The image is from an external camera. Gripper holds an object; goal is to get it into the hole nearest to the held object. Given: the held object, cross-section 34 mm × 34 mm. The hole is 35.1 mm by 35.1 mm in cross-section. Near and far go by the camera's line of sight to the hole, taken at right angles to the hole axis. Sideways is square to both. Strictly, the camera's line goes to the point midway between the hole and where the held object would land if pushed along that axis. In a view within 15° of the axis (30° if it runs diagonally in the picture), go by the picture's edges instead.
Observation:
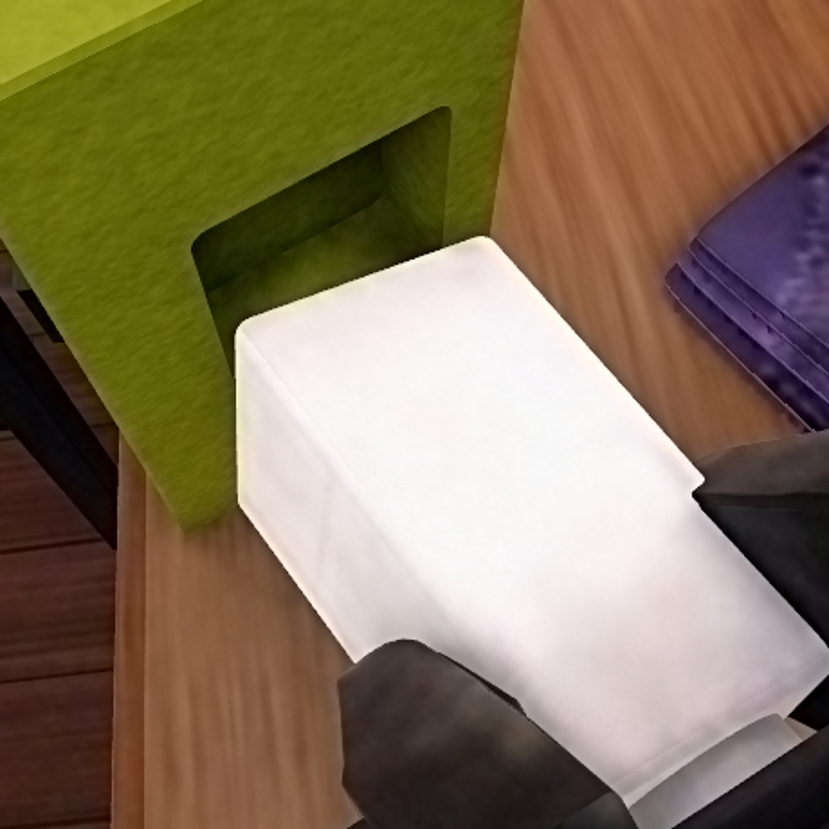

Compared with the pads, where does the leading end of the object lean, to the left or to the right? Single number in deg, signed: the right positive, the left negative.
-1
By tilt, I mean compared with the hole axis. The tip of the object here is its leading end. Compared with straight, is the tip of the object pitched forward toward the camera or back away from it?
The tip is pitched back away from the camera.
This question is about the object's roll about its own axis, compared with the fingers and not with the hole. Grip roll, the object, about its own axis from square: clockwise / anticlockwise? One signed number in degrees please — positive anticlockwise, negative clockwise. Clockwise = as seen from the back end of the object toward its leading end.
-14
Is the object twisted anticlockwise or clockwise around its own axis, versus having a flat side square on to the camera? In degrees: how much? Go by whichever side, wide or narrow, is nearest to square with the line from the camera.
clockwise, 29°
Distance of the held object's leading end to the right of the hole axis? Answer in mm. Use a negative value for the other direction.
-6.5
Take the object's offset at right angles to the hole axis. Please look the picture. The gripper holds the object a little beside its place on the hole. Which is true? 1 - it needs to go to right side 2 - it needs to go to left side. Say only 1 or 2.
1
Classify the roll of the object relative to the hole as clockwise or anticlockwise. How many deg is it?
clockwise, 14°
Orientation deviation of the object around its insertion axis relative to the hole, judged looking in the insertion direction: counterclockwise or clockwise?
clockwise
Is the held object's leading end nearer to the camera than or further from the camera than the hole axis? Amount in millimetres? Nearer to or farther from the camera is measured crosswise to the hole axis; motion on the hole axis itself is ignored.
further, 2.0 mm
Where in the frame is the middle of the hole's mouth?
(331, 256)
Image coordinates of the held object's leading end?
(352, 371)
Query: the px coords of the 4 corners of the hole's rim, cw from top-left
(187, 240), (453, 99), (440, 268), (234, 383)
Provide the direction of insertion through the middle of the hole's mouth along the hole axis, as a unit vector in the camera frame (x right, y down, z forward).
[-0.47, -0.73, 0.49]
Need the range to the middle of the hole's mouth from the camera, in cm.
12.3 cm
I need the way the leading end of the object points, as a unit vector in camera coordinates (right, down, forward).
[-0.45, -0.64, 0.62]
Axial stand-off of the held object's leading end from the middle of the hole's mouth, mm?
14.1 mm
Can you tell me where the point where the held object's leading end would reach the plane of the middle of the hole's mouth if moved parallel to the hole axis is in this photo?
(296, 292)
